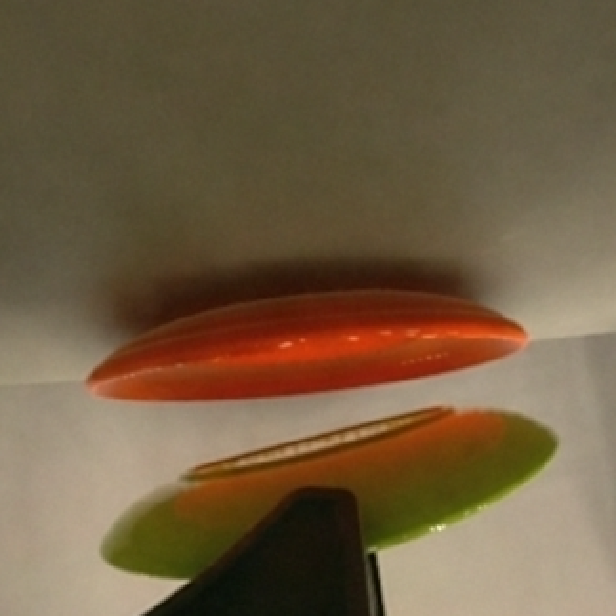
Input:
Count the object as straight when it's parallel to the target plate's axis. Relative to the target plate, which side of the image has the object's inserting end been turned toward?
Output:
Left
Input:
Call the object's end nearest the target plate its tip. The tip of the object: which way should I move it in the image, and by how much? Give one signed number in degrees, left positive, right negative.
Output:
-8°
